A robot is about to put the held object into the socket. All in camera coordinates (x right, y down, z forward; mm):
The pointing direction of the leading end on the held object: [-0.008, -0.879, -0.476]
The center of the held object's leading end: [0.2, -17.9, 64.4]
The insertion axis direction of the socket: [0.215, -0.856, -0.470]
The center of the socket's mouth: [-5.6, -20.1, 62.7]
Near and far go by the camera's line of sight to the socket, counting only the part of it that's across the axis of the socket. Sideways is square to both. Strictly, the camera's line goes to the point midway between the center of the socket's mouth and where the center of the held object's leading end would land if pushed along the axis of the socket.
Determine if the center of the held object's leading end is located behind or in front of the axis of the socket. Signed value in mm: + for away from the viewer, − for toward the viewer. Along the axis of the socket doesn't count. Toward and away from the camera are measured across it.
+0.5
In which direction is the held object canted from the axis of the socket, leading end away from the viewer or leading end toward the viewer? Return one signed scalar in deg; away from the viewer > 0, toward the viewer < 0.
0
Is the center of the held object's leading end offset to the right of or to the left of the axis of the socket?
right
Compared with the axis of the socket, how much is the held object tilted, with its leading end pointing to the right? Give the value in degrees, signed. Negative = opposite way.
-13
